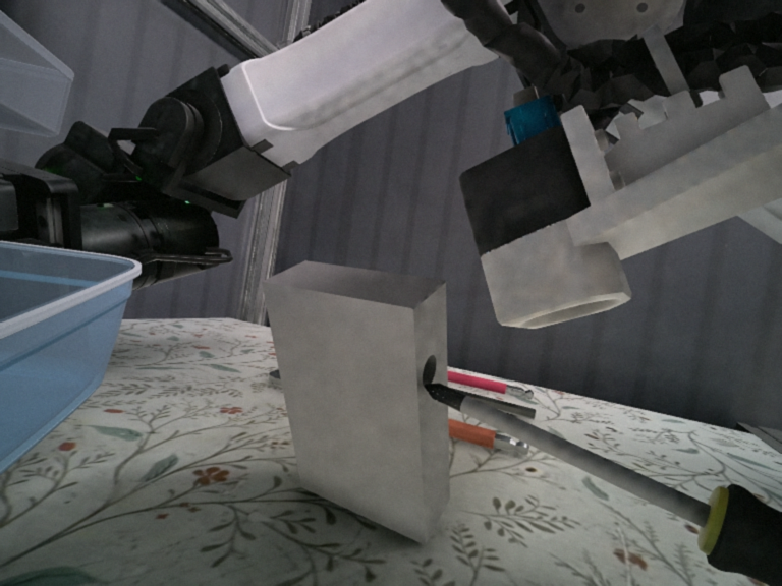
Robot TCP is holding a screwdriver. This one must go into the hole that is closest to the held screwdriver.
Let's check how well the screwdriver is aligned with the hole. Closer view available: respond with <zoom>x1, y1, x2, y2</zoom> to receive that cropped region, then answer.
<zoom>380, 310, 520, 450</zoom>
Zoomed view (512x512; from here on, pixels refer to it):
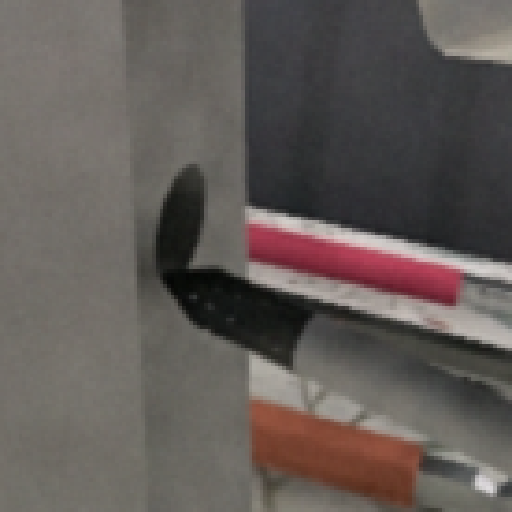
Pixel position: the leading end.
[164, 276]
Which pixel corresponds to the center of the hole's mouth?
[181, 224]
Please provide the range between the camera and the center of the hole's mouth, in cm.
14.6 cm
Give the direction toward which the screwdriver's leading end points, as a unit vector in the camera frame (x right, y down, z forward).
[-0.78, -0.26, 0.57]
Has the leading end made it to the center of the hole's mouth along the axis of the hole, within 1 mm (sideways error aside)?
Yes
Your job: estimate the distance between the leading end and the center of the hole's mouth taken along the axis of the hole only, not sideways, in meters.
0.0001 m
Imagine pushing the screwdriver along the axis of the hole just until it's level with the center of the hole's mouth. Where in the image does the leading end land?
[163, 276]
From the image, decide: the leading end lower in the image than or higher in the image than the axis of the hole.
Lower
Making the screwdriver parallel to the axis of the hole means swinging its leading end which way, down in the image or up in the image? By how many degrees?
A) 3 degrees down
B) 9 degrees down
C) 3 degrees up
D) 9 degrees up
B
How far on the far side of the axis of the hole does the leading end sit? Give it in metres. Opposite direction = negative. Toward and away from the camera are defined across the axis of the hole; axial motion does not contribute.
-0.0012
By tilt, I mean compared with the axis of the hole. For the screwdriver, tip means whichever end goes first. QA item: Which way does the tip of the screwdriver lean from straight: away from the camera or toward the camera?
The tip leans 4° away from the camera.
